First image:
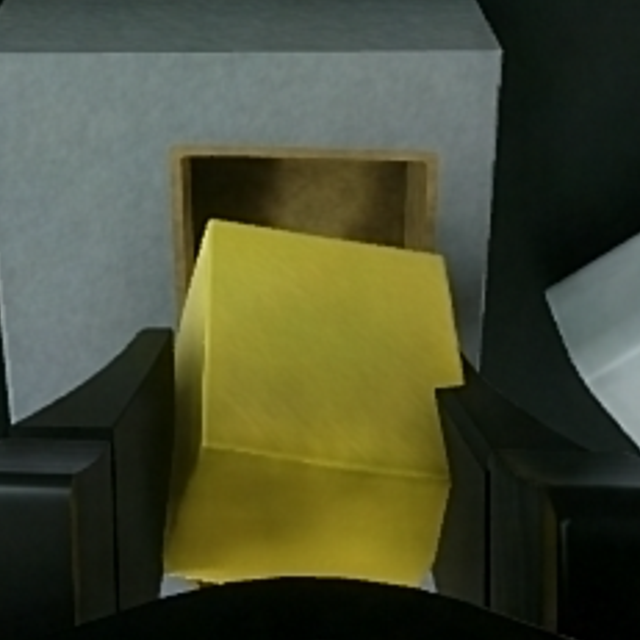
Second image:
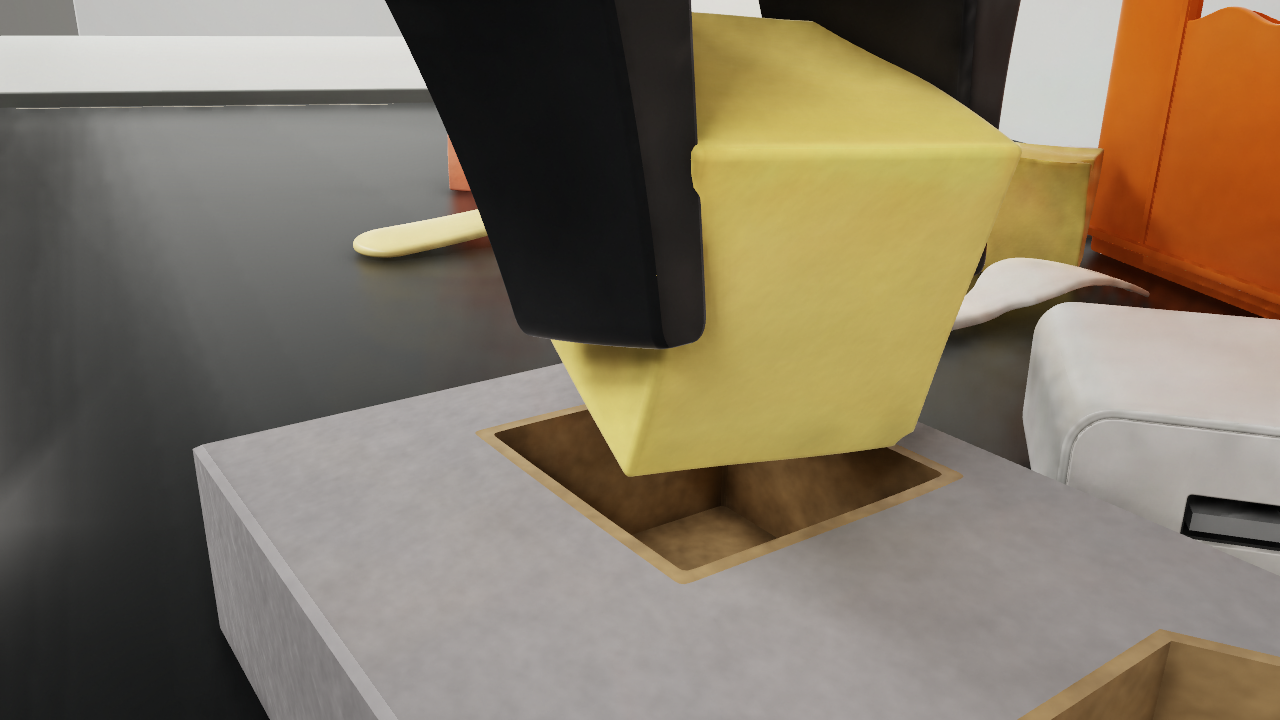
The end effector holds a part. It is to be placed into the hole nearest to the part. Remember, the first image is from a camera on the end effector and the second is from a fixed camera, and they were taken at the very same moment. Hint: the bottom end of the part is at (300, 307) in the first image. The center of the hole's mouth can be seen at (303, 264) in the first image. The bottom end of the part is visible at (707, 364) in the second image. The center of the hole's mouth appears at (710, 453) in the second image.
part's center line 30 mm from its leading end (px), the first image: (308, 501)
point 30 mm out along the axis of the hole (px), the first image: (313, 391)
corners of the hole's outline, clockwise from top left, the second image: (491, 433), (726, 372), (945, 474), (685, 576)
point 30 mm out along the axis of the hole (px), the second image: (720, 206)
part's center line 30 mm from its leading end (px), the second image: (775, 122)
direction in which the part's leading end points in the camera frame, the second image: [-0.19, 0.80, 0.56]
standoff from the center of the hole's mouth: 12 mm
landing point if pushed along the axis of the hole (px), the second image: (703, 454)
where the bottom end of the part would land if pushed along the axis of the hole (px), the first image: (297, 263)
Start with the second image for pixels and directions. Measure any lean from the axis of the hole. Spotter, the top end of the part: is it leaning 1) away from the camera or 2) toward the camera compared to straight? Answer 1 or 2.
2
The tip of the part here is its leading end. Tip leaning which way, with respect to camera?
Away from the camera.
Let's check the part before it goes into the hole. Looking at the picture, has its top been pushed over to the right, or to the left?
Right
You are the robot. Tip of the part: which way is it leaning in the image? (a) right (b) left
b
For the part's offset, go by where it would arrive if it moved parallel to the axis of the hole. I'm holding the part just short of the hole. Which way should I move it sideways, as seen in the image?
Right.
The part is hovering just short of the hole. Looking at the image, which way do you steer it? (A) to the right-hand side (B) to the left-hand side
A
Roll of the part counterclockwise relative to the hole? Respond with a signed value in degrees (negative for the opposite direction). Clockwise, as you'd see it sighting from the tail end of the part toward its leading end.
-12
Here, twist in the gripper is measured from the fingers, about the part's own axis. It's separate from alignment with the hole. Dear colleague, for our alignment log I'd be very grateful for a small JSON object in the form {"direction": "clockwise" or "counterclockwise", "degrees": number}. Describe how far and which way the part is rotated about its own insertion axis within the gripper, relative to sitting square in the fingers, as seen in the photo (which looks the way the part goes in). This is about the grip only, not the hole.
{"direction": "clockwise", "degrees": 13}
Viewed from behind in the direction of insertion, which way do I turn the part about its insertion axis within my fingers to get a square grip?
Anticlockwise
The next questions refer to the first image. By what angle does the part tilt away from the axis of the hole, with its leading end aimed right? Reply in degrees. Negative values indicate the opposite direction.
+1
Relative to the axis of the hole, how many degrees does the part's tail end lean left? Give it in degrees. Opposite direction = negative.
+1
